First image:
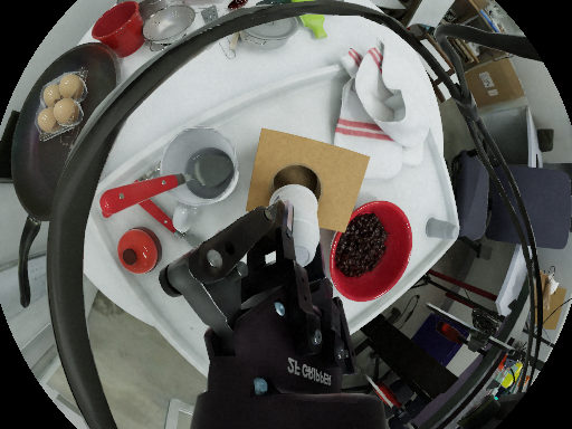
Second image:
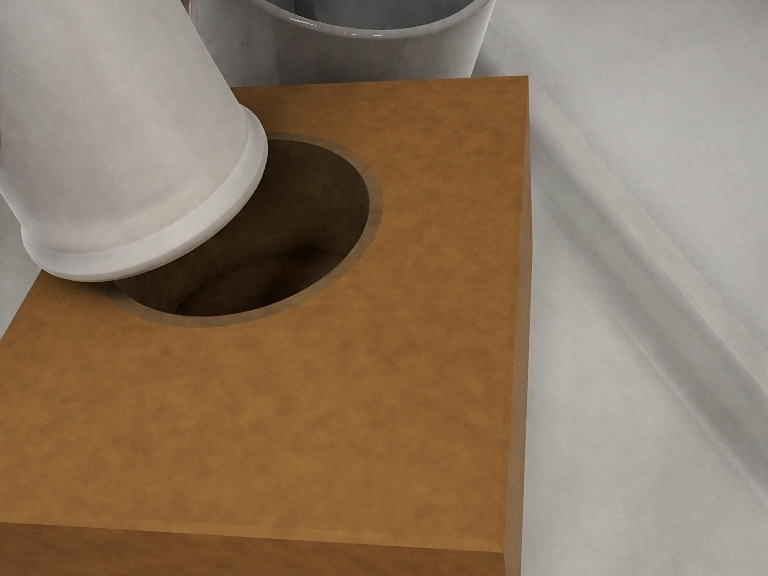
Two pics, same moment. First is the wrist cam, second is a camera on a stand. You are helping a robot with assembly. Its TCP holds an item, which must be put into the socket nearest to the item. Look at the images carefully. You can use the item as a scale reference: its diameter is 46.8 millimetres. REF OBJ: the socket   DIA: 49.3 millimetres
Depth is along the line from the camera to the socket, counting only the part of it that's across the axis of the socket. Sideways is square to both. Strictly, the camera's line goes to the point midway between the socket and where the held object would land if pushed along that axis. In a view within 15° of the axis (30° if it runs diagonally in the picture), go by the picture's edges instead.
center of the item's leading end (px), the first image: (293, 206)
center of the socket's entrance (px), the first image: (296, 189)
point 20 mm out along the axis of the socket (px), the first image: (296, 195)
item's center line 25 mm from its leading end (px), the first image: (294, 220)
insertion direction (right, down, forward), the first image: [0.02, -0.38, 0.93]
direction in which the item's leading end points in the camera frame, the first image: [0.01, -0.51, 0.86]
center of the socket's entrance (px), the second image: (237, 218)
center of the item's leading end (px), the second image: (148, 188)
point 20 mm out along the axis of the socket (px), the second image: (207, 128)
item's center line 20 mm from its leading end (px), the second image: (92, 98)
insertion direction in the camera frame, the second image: [0.13, 0.71, 0.70]
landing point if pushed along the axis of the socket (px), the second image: (161, 222)
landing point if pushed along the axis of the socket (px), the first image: (293, 203)
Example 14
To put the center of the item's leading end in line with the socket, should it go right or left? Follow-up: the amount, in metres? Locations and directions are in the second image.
0.013 m right
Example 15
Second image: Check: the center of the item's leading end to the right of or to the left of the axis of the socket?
left
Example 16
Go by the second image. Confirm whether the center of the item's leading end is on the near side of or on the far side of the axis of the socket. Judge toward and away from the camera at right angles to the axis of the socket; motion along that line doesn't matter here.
far side
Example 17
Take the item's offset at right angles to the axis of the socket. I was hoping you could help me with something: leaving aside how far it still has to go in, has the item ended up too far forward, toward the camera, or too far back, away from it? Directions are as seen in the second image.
back
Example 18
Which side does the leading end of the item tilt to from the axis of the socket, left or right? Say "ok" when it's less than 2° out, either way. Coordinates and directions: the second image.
right
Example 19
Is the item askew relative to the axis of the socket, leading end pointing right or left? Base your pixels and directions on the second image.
right
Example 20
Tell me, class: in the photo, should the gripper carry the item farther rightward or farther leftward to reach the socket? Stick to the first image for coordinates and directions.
It should carry it farther rightward.
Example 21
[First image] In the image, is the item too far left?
Yes
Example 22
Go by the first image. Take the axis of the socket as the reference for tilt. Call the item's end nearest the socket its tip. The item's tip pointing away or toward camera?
toward
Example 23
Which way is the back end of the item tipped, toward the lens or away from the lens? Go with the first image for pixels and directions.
Away from the lens
